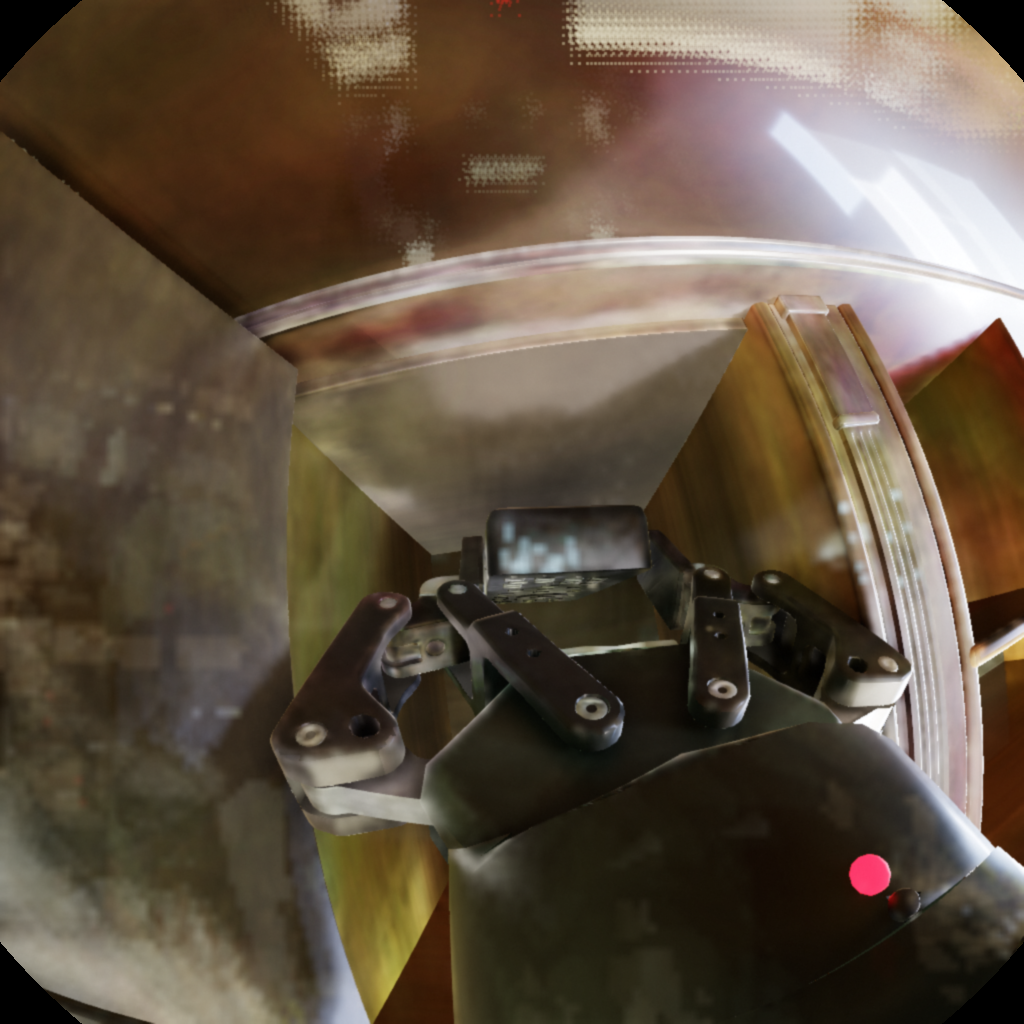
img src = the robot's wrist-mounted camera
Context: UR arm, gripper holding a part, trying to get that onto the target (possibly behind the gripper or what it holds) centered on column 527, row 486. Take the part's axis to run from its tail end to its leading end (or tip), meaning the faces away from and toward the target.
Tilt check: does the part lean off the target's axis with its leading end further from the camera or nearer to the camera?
Nearer
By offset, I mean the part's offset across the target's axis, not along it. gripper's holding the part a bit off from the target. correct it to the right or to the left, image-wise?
to the left
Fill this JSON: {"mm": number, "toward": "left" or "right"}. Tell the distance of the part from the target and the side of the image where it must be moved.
{"mm": 3.9, "toward": "left"}
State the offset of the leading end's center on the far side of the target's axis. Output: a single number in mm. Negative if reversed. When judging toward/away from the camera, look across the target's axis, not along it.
-13.7
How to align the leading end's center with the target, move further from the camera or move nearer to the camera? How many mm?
13.7 mm further
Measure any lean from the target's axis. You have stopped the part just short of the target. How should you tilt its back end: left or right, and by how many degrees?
Right, 6°
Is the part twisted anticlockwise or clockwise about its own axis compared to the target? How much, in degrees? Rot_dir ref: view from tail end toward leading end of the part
8 deg clockwise
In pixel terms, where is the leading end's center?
[544, 542]
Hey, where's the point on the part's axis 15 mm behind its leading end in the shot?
[546, 573]
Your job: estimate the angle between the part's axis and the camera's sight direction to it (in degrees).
79
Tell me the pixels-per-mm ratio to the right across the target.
1.9
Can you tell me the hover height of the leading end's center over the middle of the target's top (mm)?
35.1
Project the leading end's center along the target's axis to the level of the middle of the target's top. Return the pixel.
[533, 475]
